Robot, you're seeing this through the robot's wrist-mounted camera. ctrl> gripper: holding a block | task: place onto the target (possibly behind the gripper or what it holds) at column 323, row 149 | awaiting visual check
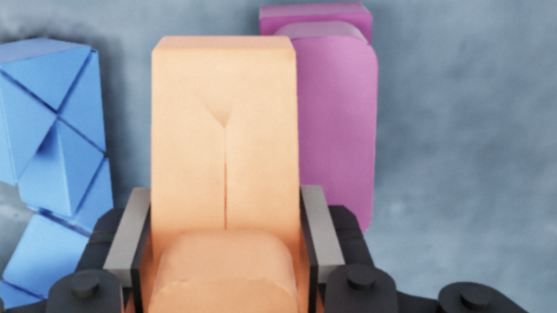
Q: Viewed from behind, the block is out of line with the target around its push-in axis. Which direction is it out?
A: Clockwise

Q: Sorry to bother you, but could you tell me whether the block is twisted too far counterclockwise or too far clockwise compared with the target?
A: Clockwise

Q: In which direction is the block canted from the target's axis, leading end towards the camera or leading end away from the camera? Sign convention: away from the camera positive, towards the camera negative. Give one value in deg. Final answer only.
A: 3.6

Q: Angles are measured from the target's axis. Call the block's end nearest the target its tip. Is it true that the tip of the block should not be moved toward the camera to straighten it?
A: No

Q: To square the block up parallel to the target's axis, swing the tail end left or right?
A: Left

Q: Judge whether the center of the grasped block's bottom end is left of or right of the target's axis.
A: Left

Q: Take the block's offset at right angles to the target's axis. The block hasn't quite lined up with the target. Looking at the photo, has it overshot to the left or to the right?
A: It has overshot to the left.

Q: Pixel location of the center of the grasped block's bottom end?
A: [228, 159]

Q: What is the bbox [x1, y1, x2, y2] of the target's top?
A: [265, 33, 381, 246]

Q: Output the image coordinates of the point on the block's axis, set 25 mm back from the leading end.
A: [226, 197]

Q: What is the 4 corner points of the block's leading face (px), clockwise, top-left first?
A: [161, 35], [289, 35], [286, 264], [176, 266]

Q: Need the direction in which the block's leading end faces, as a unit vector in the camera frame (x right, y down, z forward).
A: [-0.04, -0.38, 0.92]

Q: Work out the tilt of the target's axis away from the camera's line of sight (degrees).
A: 23.3

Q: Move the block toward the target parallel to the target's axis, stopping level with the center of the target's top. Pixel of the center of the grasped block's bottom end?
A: [229, 152]

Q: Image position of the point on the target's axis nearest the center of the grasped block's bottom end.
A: [325, 156]
